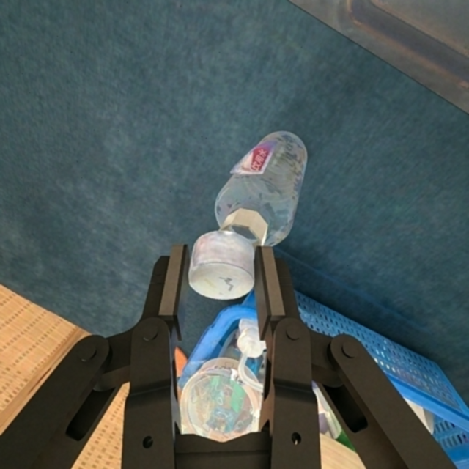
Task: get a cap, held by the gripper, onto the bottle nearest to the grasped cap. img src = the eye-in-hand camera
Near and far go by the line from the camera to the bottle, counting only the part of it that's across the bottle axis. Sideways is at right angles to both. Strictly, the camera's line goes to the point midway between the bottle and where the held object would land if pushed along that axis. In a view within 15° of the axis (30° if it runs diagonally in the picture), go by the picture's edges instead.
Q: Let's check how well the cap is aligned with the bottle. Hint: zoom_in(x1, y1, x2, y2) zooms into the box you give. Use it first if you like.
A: zoom_in(170, 190, 280, 300)
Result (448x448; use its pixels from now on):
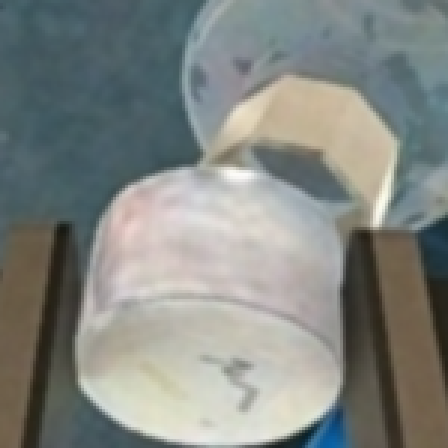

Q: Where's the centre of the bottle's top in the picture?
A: (279,218)

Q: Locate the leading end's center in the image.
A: (220,246)

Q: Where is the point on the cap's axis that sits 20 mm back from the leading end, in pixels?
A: (207,372)

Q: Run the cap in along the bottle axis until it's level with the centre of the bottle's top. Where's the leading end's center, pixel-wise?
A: (242,205)

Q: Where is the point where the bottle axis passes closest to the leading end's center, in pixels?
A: (259,260)

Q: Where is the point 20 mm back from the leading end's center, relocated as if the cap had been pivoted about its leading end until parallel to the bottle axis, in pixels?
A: (167,343)

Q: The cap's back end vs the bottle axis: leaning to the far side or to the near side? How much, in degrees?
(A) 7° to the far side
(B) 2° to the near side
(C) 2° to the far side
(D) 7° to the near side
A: A

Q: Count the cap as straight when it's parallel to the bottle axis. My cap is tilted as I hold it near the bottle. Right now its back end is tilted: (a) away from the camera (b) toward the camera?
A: a

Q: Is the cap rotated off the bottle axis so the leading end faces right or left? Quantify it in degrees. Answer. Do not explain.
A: left, 17°

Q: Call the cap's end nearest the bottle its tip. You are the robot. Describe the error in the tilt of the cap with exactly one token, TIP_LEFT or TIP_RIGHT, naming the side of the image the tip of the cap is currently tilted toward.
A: TIP_LEFT
